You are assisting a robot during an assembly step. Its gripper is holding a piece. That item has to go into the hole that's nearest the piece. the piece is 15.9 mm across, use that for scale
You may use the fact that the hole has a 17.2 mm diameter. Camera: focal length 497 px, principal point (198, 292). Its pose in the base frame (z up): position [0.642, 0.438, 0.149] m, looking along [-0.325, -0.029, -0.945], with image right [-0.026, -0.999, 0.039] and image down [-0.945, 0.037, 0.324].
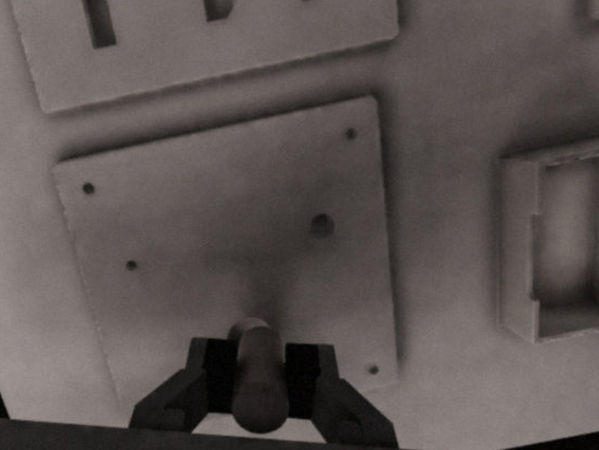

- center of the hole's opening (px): (250, 339)
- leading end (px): (260, 346)
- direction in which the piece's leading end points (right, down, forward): [0.12, -0.25, 0.96]
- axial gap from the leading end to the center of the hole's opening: 5.5 mm
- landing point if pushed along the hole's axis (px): (258, 340)
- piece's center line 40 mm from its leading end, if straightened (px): (282, 404)
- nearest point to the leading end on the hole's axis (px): (252, 345)
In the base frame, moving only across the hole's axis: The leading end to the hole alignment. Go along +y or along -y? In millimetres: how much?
+y, 3.2 mm
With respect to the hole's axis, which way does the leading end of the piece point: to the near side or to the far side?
far side
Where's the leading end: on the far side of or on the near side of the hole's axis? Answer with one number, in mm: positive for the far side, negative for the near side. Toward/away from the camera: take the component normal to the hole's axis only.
1.5
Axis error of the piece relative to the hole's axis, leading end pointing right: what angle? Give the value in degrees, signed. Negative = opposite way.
7
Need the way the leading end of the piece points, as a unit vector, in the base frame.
[-0.08, -0.16, -0.98]
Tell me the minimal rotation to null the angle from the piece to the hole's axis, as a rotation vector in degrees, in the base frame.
[9, -5, 0]
